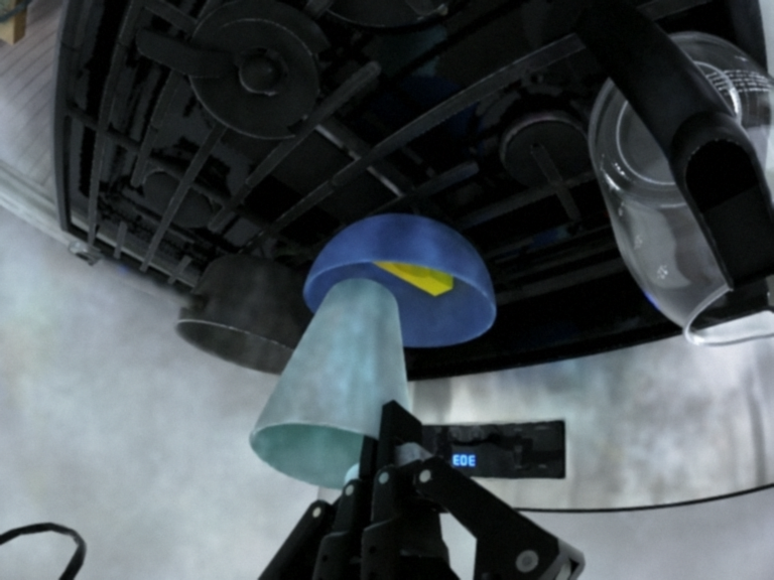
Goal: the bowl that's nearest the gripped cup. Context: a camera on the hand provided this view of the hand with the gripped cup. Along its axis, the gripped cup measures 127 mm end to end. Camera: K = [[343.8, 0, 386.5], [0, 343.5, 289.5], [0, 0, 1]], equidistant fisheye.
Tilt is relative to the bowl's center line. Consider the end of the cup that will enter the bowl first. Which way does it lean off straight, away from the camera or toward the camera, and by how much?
Away from the camera, 24°
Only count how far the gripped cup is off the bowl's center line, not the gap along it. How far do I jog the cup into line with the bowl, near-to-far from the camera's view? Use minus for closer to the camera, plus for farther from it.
+35.3 mm
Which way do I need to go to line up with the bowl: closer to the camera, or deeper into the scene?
Deeper into the scene.
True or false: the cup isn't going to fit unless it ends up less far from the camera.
False
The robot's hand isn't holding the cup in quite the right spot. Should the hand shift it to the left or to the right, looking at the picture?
It should shift it to the right.
